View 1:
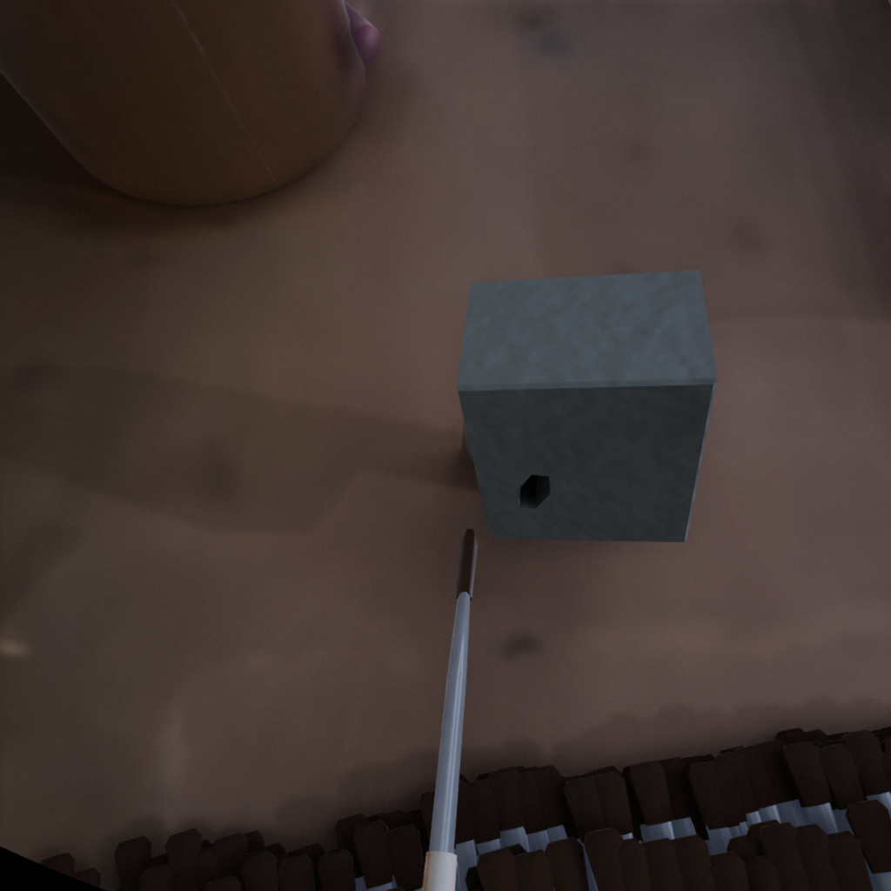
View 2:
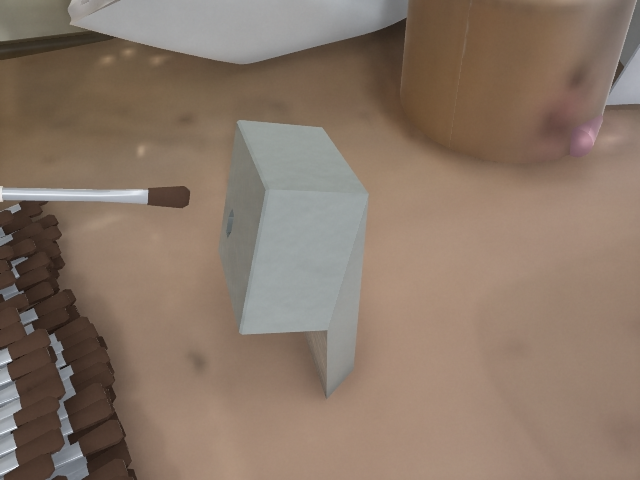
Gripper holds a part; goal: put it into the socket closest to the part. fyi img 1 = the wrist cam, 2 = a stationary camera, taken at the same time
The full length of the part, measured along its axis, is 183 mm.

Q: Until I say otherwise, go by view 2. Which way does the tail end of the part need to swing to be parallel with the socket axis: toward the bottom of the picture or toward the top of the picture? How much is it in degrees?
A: Up, 1 deg

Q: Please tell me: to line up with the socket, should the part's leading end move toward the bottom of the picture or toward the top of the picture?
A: Down

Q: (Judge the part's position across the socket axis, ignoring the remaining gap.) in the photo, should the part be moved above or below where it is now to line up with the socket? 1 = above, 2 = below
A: 2

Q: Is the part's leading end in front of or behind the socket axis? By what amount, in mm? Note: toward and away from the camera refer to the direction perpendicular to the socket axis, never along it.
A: Behind, 6.6 mm
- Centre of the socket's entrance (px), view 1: [533, 492]
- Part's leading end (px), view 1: [469, 535]
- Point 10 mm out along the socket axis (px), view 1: [531, 548]
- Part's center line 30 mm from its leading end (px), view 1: [450, 750]
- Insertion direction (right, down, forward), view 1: [0.11, -0.78, 0.61]
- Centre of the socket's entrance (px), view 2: [229, 223]
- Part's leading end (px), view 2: [189, 197]
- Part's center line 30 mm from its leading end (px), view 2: [57, 195]
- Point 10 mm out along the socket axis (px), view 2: [188, 222]
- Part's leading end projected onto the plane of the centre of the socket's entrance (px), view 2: [225, 198]
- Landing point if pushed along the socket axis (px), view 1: [475, 485]
